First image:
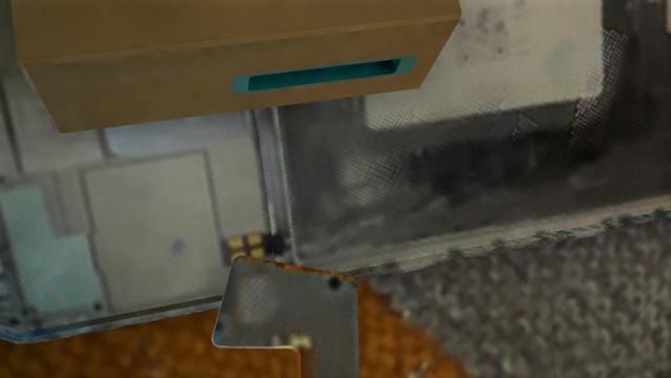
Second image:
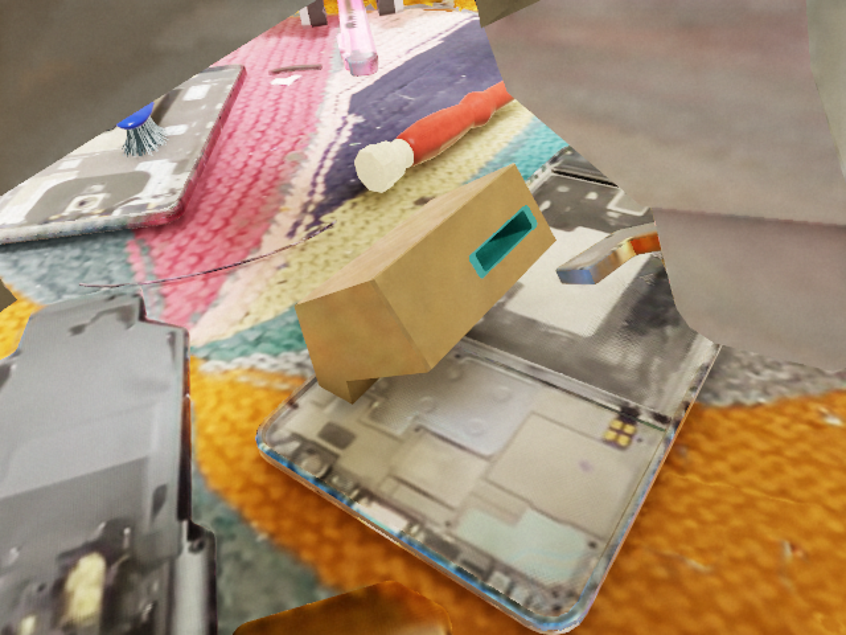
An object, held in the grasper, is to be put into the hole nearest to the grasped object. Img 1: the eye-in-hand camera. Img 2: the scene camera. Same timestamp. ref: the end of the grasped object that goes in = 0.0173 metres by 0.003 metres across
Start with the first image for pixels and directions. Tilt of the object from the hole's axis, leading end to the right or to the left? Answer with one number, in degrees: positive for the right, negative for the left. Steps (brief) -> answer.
Leading end at [291, 261]
10 mm back along its center line: [288, 345]
If it were straight, that would be at [306, 344]
The difference has a component of 18.0 px to the left
At about 8.61 px/mm, that's 18.0 / 8.61 = 2.1 mm
Its rear end leans asin(2.1 / 10) = 12° that way, so its leading end points to the right
So: 12
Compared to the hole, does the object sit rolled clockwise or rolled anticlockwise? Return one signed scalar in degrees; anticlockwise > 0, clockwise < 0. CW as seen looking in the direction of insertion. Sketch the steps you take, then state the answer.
Across its leading end, its midline runs from [231, 256] to [349, 265]
Matched to the hole, that would run from [231, 257] to [351, 264]
So it's rolled about 6° clockwise
So: -6
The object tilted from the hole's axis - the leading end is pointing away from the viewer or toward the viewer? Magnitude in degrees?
Away, 4 degrees
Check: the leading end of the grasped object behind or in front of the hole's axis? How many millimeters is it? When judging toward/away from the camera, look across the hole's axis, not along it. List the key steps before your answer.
The first image: leading end at [291, 261], hole at [324, 75]
The second image: leading end at [583, 258], hole at [504, 239]
Let g be the gap along the axis, d the offset away from the first image's camera, and s the offset to the right in the first image
s ≈ -8.1 mm
In the first image it looks 20.8 mm out along the axis: 0.92 g + 0.39 d + 0.02 s = 20.8
In the second image it looks 7.3 mm across the axis (down is positive): 0.89 d - 0.46 s = 7.3
Solving: g = 21.1 mm, d = 4.0 mm
So: Behind, 4.0 mm
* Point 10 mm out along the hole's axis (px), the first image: [340, 151]
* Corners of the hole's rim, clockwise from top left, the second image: [474, 254], [523, 209], [532, 227], [485, 272]
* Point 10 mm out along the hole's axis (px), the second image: [542, 228]
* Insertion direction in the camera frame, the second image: [-0.61, 0.14, 0.78]
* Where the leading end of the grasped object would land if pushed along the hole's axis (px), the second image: [498, 280]
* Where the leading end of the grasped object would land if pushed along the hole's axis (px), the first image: [262, 99]
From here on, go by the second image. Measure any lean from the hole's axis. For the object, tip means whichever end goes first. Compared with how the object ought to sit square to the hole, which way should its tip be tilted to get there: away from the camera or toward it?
Toward it
